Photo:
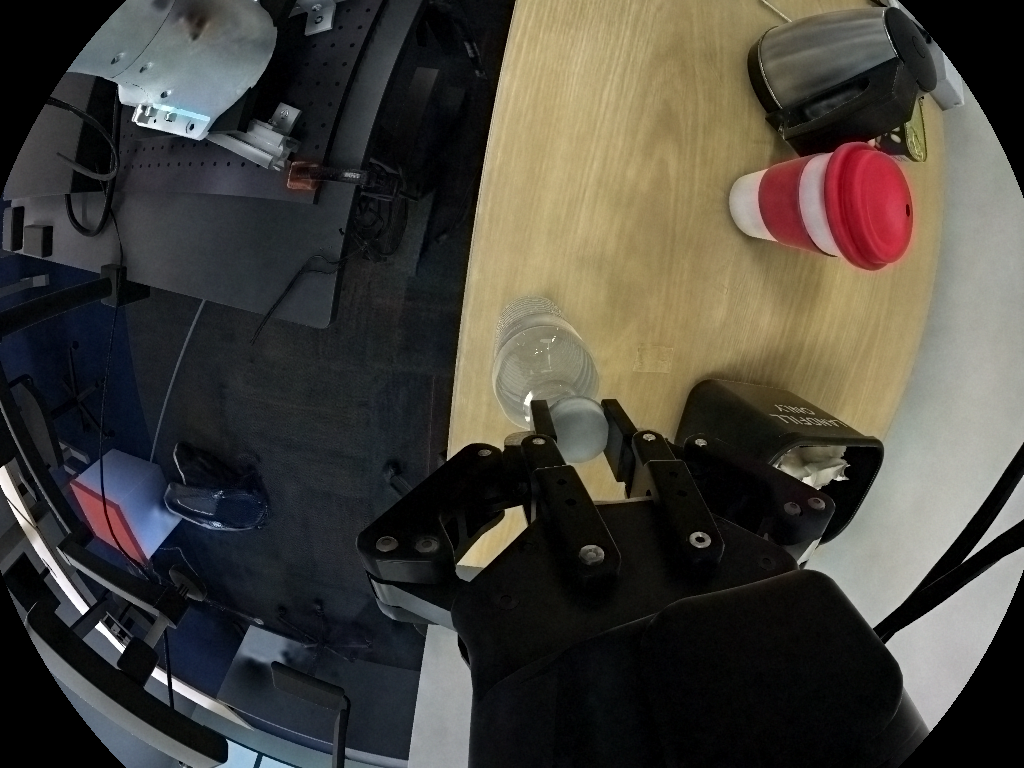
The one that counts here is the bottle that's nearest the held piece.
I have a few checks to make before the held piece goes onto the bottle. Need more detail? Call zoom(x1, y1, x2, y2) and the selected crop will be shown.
zoom(510, 340, 660, 490)
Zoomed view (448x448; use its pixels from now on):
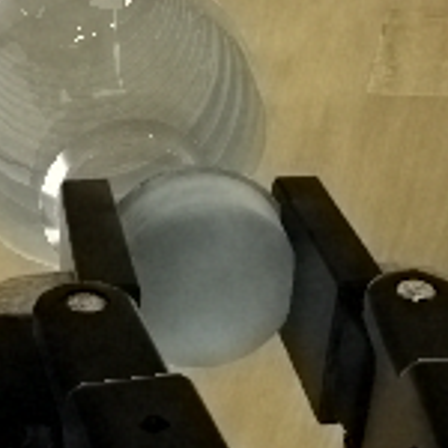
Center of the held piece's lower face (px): (193, 252)
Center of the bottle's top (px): (132, 214)
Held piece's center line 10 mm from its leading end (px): (205, 285)
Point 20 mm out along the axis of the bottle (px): (148, 272)
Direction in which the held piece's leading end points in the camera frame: [-0.02, -0.37, 0.93]
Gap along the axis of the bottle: 19.5 mm
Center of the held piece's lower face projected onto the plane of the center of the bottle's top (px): (174, 197)
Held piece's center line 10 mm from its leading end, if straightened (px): (205, 285)
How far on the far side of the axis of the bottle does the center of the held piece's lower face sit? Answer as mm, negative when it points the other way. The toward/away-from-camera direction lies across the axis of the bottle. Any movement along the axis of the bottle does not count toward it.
-0.6
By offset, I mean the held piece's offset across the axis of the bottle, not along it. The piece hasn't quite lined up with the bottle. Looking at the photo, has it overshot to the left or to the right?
It has overshot to the right.
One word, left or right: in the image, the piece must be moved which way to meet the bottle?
left
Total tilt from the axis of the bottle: 0.3°
